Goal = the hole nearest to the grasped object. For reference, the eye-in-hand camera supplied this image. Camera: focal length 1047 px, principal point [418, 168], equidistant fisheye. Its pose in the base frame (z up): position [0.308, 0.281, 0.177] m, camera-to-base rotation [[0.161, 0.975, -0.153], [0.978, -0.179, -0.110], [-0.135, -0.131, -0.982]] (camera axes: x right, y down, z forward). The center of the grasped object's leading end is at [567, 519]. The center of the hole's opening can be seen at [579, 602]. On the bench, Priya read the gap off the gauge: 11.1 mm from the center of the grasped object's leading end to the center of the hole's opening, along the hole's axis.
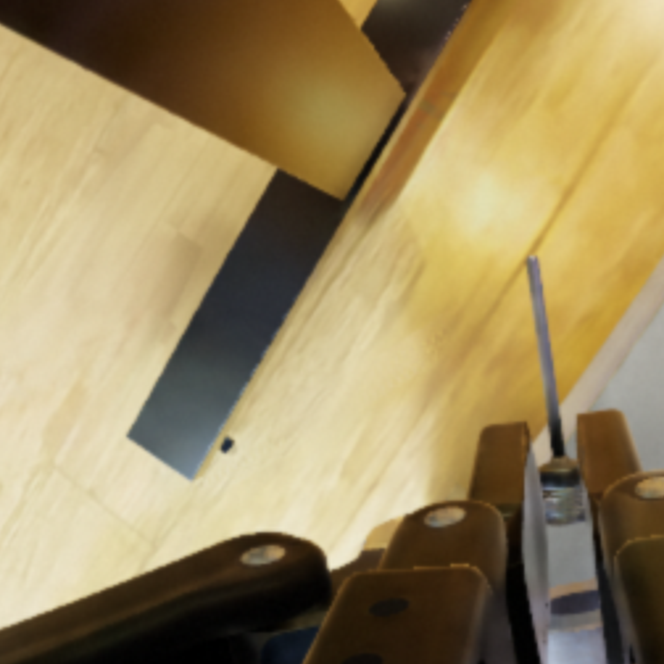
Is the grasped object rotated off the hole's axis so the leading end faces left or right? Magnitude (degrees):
Left, 2 deg
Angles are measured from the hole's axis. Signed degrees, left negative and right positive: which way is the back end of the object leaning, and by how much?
+2°
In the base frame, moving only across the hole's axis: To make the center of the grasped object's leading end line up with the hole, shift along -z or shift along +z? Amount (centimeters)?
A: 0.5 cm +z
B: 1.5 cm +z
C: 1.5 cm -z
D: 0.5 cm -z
A
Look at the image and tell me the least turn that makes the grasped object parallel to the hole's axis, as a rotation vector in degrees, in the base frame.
[0, -3, 2]
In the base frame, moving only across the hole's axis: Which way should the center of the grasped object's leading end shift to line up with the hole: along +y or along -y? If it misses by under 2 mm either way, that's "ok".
ok
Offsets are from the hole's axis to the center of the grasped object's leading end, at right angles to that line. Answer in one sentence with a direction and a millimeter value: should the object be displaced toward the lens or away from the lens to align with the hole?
It should be displaced 5 mm toward the lens.
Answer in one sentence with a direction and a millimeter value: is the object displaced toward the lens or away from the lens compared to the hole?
It is displaced 5 mm away from the lens.
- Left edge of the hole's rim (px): [539, 608]
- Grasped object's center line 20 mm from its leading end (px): [549, 383]
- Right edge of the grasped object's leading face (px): [593, 515]
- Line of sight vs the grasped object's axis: 76 deg
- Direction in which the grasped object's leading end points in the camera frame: [0.14, 0.98, -0.11]
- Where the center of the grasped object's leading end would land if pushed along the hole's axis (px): [578, 592]
